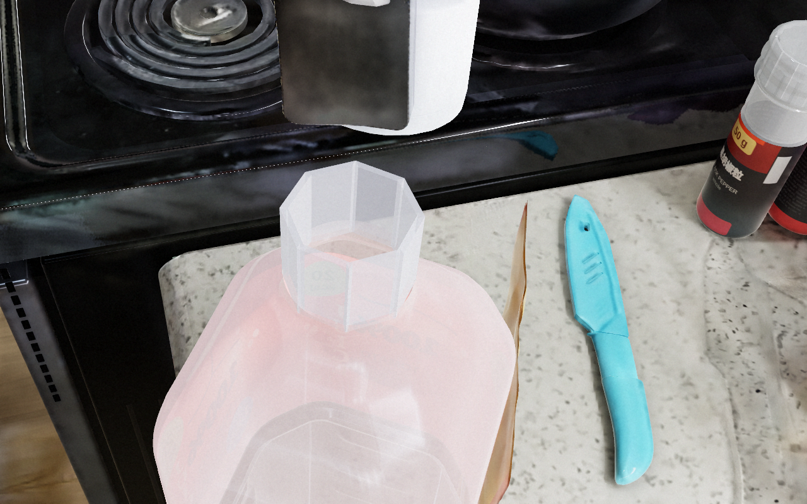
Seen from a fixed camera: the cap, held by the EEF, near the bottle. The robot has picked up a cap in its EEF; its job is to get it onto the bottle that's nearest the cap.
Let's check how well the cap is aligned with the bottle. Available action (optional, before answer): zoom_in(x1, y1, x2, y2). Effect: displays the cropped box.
zoom_in(200, 0, 600, 400)
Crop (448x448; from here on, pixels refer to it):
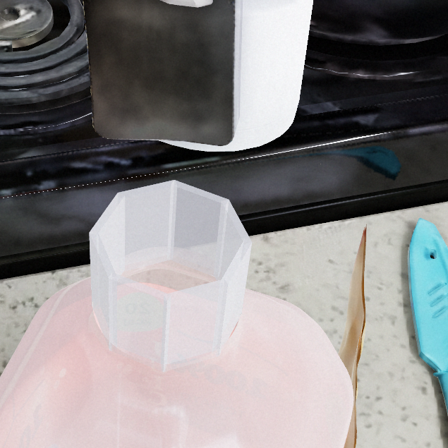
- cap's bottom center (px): (200, 95)
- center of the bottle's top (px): (171, 237)
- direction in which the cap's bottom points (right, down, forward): [-0.15, 0.73, 0.67]
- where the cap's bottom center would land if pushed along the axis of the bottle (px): (194, 167)
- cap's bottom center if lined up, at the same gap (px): (174, 165)
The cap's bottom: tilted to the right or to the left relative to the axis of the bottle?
left
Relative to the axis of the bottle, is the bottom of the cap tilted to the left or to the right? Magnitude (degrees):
left, 4 degrees
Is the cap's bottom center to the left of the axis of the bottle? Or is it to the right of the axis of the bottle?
right
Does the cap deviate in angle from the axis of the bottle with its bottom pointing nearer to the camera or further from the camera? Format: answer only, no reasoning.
nearer
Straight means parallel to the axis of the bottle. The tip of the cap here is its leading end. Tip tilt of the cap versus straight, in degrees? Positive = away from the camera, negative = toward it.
-8°
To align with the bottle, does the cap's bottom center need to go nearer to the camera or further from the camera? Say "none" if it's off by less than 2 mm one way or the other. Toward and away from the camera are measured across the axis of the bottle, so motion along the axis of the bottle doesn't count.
nearer
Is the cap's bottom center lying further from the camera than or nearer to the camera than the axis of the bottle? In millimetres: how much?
further, 17.2 mm
